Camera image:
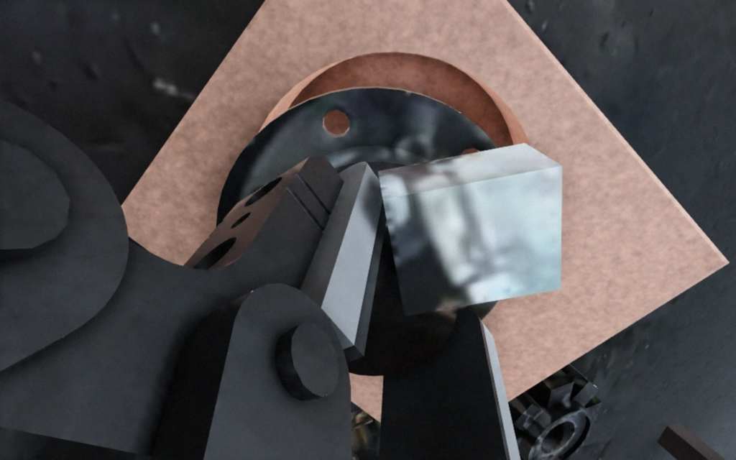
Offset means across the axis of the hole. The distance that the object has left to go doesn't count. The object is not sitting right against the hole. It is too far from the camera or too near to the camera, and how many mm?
Too far from the camera, by 4.4 mm.
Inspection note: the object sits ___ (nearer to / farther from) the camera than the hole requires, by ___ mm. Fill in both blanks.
Farther from, 4.4 mm
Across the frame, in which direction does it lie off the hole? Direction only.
left
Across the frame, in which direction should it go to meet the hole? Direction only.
right
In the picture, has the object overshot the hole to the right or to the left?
It has overshot to the left.
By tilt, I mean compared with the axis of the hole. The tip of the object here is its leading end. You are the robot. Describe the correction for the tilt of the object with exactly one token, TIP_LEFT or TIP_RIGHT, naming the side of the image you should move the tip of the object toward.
TIP_RIGHT
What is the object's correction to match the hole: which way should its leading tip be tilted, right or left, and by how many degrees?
Right, 6 degrees
